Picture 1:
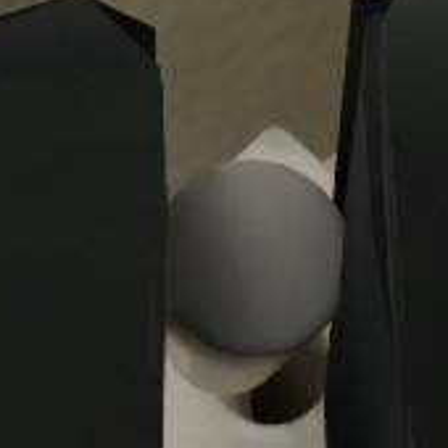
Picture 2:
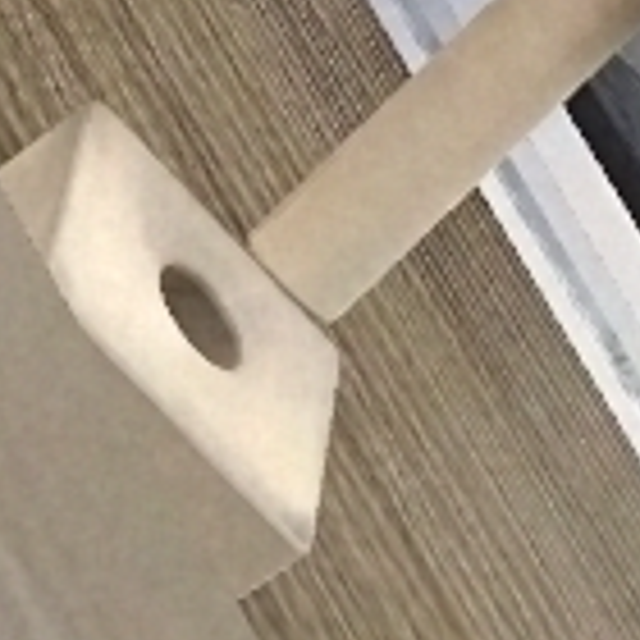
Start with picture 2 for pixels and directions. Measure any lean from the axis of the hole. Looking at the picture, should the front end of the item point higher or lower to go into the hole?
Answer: higher
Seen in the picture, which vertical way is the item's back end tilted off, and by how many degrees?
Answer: Up, 8°
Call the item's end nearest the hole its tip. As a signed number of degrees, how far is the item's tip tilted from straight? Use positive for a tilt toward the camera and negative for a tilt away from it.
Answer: +12°
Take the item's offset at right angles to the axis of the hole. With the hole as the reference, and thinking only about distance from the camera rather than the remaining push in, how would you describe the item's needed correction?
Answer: Further from the camera
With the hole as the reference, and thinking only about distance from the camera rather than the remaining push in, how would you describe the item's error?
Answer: Closer to the camera than the target
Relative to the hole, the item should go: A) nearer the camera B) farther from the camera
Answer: B
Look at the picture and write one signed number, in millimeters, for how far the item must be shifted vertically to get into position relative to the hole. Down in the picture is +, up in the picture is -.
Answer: -1.7 mm
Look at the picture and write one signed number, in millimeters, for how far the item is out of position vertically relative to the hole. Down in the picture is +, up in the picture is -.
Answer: +1.7 mm
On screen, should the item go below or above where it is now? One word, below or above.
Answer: above
